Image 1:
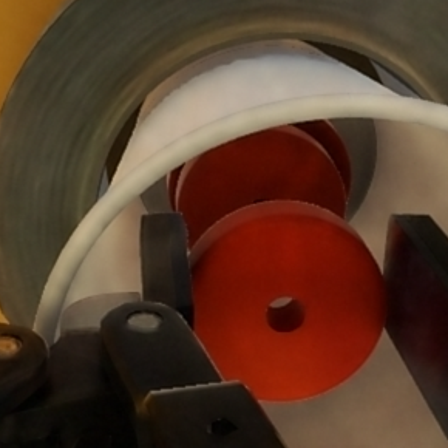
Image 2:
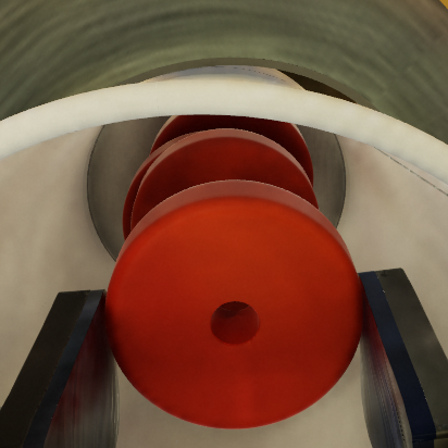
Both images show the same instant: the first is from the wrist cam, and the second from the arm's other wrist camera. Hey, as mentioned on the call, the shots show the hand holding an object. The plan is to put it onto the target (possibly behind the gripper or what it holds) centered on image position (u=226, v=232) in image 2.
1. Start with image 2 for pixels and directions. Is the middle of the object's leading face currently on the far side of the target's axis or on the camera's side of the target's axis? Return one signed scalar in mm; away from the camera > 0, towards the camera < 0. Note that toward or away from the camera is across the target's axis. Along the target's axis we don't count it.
-3
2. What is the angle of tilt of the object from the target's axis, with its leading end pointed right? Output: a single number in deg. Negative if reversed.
0.6
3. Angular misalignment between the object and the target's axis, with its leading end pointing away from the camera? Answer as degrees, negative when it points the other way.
-1.3
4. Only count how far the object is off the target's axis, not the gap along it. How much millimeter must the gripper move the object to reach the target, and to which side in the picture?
1 mm to the left
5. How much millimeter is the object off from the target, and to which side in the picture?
1 mm to the right
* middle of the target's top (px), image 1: x=262, y=213
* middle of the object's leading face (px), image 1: x=276, y=289
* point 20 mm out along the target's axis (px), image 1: x=276, y=253
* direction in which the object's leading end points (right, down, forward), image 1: [-0.02, -0.28, 0.96]
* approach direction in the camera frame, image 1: [-0.01, -0.30, 0.95]
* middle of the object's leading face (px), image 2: x=234, y=290
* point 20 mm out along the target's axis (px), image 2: x=227, y=277
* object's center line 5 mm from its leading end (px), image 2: x=234, y=306
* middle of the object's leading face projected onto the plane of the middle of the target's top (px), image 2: x=231, y=218
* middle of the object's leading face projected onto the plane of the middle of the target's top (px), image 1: x=256, y=224
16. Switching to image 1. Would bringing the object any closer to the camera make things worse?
No
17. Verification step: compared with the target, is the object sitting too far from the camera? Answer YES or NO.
YES
